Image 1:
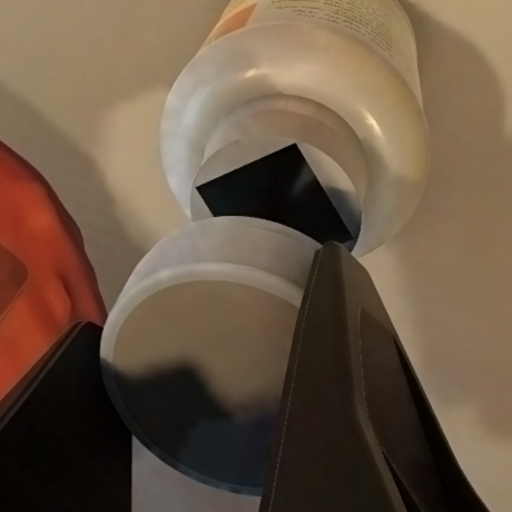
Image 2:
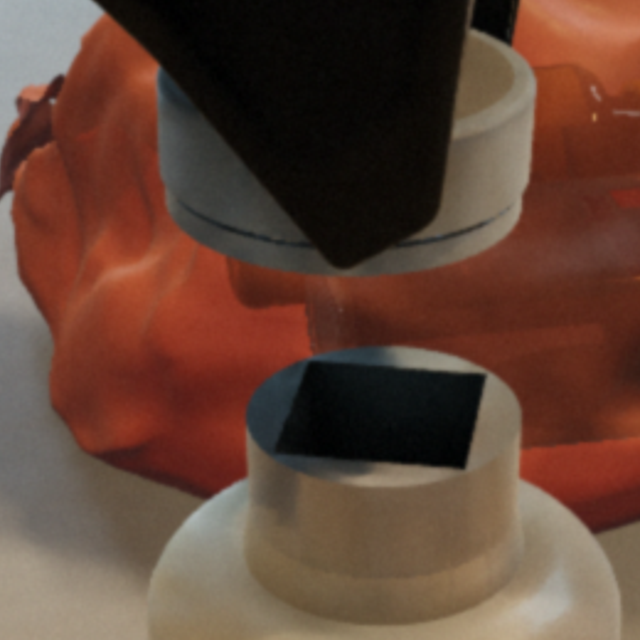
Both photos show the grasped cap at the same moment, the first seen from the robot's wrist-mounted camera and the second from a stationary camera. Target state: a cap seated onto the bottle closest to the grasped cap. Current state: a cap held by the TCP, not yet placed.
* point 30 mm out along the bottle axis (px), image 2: (383, 162)
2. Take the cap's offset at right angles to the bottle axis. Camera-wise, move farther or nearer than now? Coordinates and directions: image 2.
Nearer
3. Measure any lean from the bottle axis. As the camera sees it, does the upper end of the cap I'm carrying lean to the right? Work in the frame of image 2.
Yes
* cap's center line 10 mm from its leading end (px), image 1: (236, 367)
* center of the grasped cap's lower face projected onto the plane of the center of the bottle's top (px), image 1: (268, 241)
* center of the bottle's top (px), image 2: (383, 412)
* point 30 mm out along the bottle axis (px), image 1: (247, 316)
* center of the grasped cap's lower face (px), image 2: (343, 196)
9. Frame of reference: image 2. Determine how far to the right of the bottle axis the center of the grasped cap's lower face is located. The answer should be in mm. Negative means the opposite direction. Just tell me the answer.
-4
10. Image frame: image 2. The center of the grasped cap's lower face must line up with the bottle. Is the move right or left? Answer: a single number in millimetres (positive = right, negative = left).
4
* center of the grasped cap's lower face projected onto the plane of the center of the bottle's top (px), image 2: (345, 392)
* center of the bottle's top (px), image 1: (272, 212)
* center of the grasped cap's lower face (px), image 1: (248, 324)
